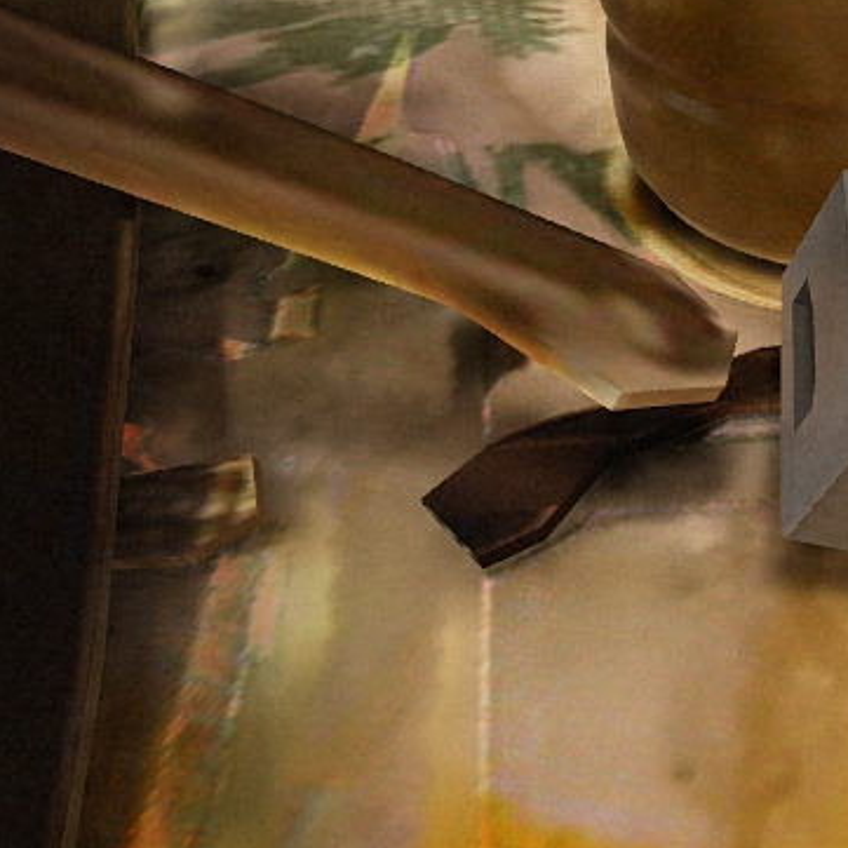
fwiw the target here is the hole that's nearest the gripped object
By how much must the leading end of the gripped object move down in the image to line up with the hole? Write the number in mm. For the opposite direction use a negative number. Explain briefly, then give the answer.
Leading end at (733, 364), hole at (803, 347)
Gap along the axis ≈ 7.3 mm
Pushed straight in, it lands at (802, 383)
Its miss has a component of 35.4 px down in the image
Scale that way ≈ 9.69 px/mm
Offset = 35.4 / 9.69 = 3.7 mm
Answer: -3.7

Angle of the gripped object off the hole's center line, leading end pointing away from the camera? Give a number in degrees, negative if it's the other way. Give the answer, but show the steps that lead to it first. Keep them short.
If it were straight, the gripped object would be seen about 76° from end-on
It's seen about 72° from end-on
Its rear end leans 76 - 72 = 4° closer to the camera, so its leading end points farther from the camera
Answer: 4

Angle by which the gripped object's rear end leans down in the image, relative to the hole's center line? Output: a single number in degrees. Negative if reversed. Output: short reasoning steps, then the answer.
Leading end at (733, 364)
30 mm back along its center line: (380, 239)
If it were straight, that would be at (377, 261)
The difference has a component of 22.1 px up in the image
At about 12.65 px/mm, that's 22.1 / 12.65 = 1.7 mm
Its rear end leans asin(1.7 / 30) = 3° that way, so its leading end points down in the image
Answer: -3

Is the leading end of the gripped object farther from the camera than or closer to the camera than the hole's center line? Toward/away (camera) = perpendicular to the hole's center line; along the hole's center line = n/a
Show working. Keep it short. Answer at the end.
Leading end at (733, 364), hole at (803, 347)
Gap along the axis ≈ 7.3 mm
Pushed straight in, it lands at (802, 383)
Its miss has a component of 9.9 px closer to the camera
Scale that way ≈ 3.09 px/mm
Offset = 9.9 / 3.09 = 3.2 mm
Answer: Closer

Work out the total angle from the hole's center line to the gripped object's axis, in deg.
6
